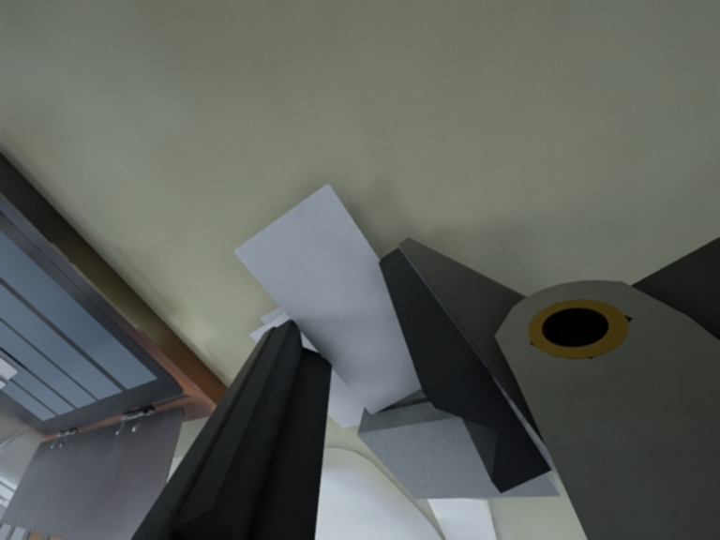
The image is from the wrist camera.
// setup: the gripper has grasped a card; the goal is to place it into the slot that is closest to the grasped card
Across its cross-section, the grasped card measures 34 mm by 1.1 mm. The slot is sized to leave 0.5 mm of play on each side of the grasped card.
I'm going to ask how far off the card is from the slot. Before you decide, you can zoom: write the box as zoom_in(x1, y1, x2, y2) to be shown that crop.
zoom_in(250, 230, 520, 500)
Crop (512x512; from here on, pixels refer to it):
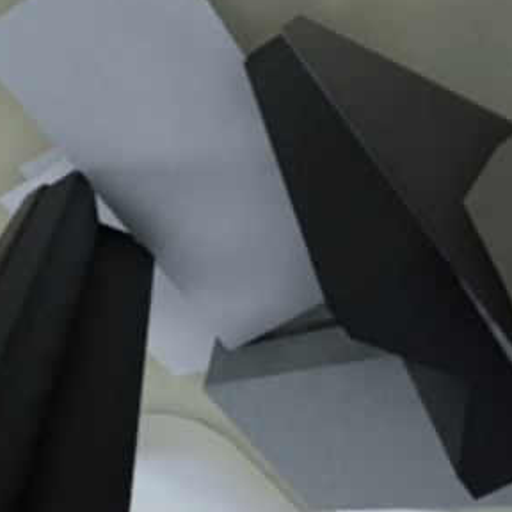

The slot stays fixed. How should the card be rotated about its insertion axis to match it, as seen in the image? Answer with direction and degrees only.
clockwise 18.8 degrees

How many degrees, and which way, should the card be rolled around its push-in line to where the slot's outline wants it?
18.8° clockwise.

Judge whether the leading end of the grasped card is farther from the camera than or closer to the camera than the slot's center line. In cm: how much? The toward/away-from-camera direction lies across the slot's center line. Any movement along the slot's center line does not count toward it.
farther, 0.25 cm

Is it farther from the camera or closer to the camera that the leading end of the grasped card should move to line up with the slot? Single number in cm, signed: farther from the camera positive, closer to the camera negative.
-0.25

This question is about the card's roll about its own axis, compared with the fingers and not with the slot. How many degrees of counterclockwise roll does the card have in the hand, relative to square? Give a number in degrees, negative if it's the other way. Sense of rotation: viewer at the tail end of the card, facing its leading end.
-0.5

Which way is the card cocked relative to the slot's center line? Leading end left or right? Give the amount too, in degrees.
left, 0.6°
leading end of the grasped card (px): [305, 309]
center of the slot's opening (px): [317, 325]
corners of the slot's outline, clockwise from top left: [241, 337], [408, 301], [409, 311], [239, 346]
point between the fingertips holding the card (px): [196, 161]
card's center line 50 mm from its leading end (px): [150, 104]
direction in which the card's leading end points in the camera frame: [0.55, 0.79, 0.27]
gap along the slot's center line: 0.25 cm
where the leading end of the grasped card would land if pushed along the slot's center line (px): [311, 317]
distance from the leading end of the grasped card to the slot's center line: 0.25 cm
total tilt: 0.8°
